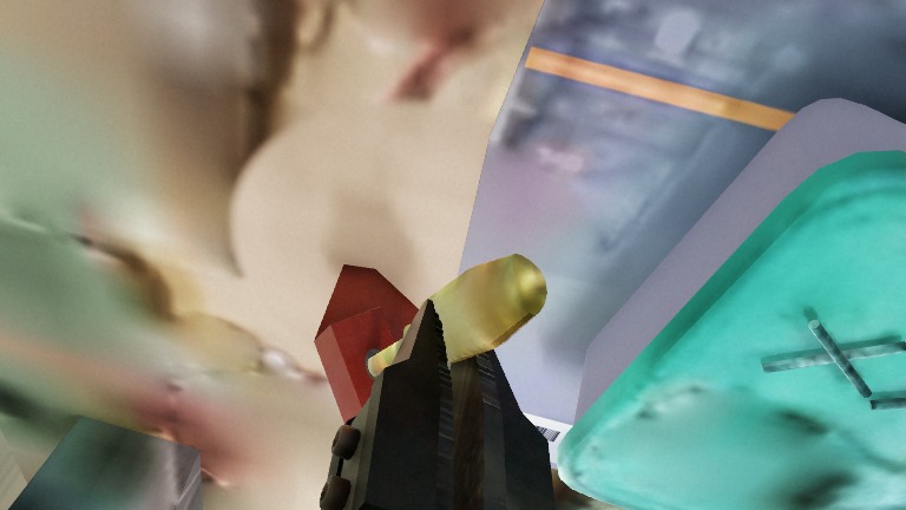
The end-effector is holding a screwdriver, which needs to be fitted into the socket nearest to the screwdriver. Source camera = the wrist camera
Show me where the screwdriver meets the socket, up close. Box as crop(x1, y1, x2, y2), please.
crop(310, 310, 430, 430)
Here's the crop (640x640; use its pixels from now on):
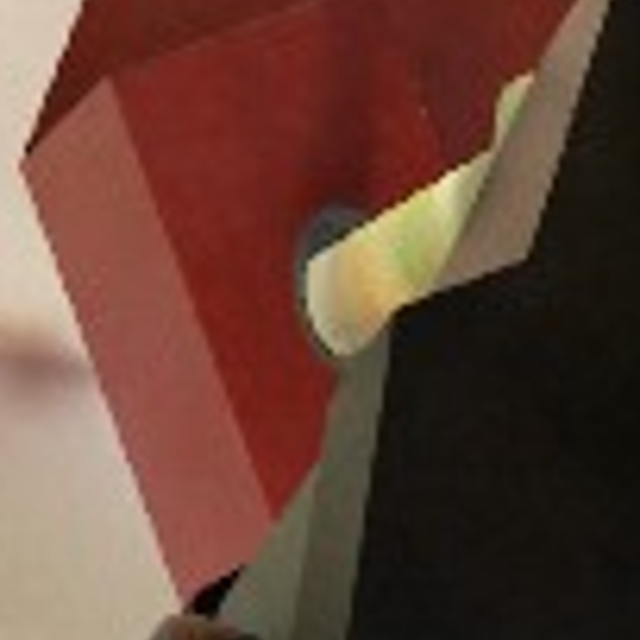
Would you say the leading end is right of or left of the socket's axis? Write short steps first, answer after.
Leading end at (332, 304), socket at (358, 294)
Gap along the axis ≈ 1.6 mm
Pushed straight in, it lands at (327, 307)
Its miss has a component of 30.5 px left
Scale that way ≈ 15.28 px/mm
Offset = 30.5 / 15.28 = 2.0 mm
=> Left
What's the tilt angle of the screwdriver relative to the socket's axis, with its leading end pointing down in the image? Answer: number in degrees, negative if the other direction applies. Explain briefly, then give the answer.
Leading end at (332, 304)
20 mm back along its center line: (408, 266)
If it were straight, that would be at (405, 273)
The difference has a component of 6.8 px up in the image
At about 17.42 px/mm, that's 6.8 / 17.42 = 0.4 mm
Its rear end leans asin(0.4 / 20) = 1° that way, so its leading end points down in the image
=> +1
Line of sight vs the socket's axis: 14°
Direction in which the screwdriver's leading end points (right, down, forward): [-0.34, 0.27, 0.90]
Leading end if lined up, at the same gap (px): (364, 292)
